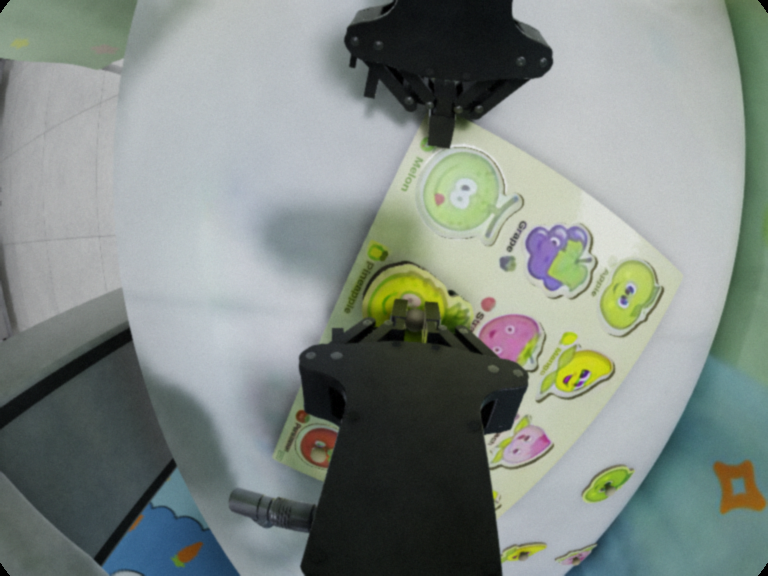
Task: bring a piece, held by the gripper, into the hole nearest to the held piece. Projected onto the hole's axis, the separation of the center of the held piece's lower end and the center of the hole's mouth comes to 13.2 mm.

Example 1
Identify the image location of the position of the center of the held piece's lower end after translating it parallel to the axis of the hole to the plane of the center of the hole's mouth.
(417, 306)
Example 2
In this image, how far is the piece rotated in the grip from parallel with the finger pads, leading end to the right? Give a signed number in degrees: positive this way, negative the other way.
0
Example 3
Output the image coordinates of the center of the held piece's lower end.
(417, 313)
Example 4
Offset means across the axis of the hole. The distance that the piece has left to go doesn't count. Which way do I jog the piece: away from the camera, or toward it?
away
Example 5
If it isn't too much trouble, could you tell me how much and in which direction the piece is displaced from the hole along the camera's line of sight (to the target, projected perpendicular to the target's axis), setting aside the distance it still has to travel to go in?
1.3 mm toward the camera
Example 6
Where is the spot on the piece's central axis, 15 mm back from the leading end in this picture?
(417, 322)
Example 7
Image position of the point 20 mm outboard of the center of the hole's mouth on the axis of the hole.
(413, 320)
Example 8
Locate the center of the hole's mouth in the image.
(413, 308)
